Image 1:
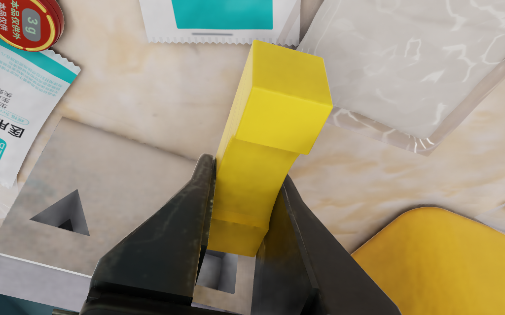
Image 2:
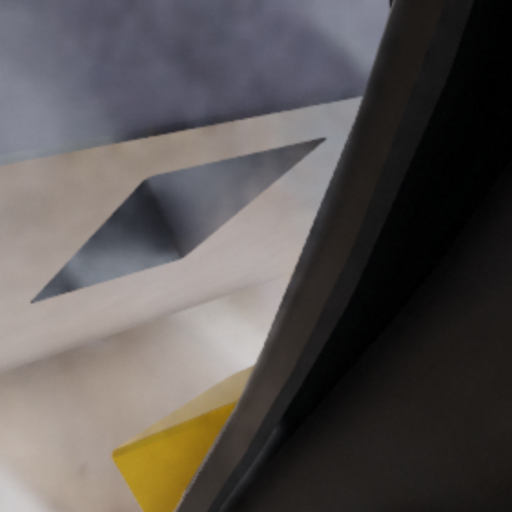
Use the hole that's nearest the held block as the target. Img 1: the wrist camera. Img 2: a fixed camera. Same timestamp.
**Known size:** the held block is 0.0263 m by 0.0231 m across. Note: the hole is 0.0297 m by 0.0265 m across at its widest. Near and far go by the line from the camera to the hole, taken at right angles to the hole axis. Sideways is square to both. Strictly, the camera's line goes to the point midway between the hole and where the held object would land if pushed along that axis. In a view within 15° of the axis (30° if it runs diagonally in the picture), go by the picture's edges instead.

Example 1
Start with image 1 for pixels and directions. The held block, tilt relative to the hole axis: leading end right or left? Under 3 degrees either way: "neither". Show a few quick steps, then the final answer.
Leading end at [227, 226]
50 mm back along its center line: [264, 136]
If it were straight, that would be at [284, 147]
The difference has a component of 22.5 px left
At about 3.04 px/mm, that's 22.5 / 3.04 = 7.4 mm
Its back end leans asin(7.4 / 50) = 9° that way, so its leading end points right
=> right

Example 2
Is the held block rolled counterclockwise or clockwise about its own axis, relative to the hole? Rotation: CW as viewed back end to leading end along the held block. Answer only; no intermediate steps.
counterclockwise

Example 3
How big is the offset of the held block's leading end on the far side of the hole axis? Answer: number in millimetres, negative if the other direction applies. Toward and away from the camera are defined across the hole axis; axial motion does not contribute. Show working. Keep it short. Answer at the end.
Image 1: leading end at [227, 226], hole at [209, 255]
Image 2: leading end at [230, 387], hole at [168, 226]
Let g be the gap along the axis, d the offset away from image 1's camera, and s the offset to the right in image 1
s ≈ -0.9 mm
In image 1 it looks 13.5 mm out along the axis: 0.57 g + 0.82 d = 13.5
In image 2 it looks 20.0 mm out along the axis: 0.97 g + 0.1 d - 0.23 s = 20.0
Solving: g = 20.2 mm, d = 2.5 mm
=> 2.5

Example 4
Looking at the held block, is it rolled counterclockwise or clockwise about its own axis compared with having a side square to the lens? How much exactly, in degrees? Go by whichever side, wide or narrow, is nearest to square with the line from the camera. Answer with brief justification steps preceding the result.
Across its leading end, its midline runs from [199, 220] to [254, 231]
Square to the camera, that would run from [201, 215] to [253, 236]
So it's rolled about 15° counterclockwise
=> 15 degrees counterclockwise
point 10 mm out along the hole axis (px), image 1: [217, 243]
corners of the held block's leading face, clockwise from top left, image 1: [202, 196], [255, 206], [254, 258], [196, 248]
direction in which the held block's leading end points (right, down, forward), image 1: [-0.28, 0.69, 0.66]
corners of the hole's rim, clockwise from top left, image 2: [146, 176], [330, 136], [182, 258], [28, 304]
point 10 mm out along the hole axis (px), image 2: [205, 300]
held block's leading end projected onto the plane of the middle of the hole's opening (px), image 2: [156, 236]
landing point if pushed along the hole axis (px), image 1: [210, 250]
